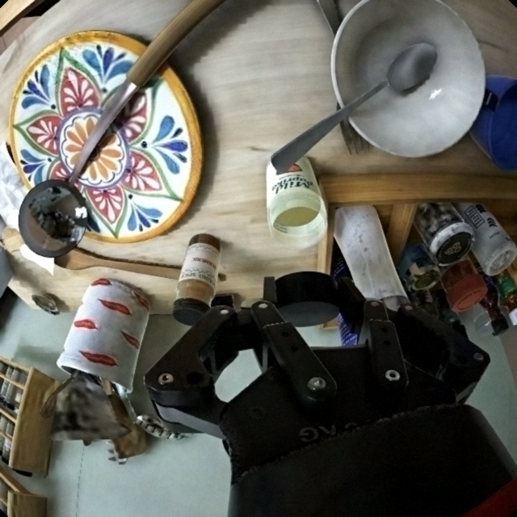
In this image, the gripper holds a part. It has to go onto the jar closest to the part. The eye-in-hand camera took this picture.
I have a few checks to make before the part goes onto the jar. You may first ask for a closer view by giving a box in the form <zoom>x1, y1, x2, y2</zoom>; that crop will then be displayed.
<zoom>190, 170, 380, 360</zoom>
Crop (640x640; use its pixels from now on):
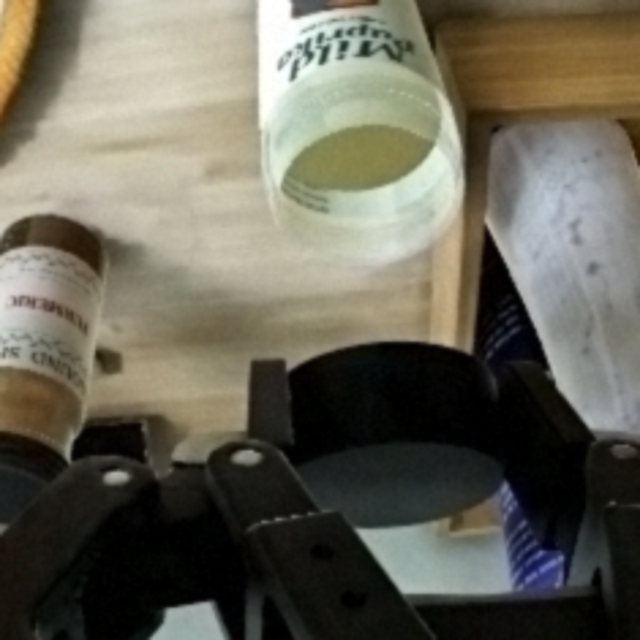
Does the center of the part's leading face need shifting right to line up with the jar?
Yes
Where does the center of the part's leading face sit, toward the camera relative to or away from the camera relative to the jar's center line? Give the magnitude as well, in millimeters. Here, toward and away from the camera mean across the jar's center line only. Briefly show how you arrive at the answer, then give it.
Leading end at [382, 400], jar at [368, 198]
Gap along the axis ≈ 37.0 mm
Pushed straight on, it lands at [367, 276]
Its miss has a component of 76.6 px away from the camera
Scale that way ≈ 3.09 px/mm
Offset = 76.6 / 3.09 = 24.8 mm
Final answer: Away, 24.8 mm
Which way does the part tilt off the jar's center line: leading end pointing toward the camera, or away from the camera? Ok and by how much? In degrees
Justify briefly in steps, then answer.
If it were straight, the part would be seen about 55° from end-on
It's seen about 63° from end-on
Its back end leans 63 - 55 = 8° away from the camera, so its leading end points toward the camera
Final answer: Toward, 8°
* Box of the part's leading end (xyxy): [268, 340, 495, 447]
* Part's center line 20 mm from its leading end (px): [389, 486]
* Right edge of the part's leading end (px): [495, 388]
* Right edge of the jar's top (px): [465, 184]
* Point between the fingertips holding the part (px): [391, 399]
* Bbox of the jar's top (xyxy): [269, 118, 465, 267]
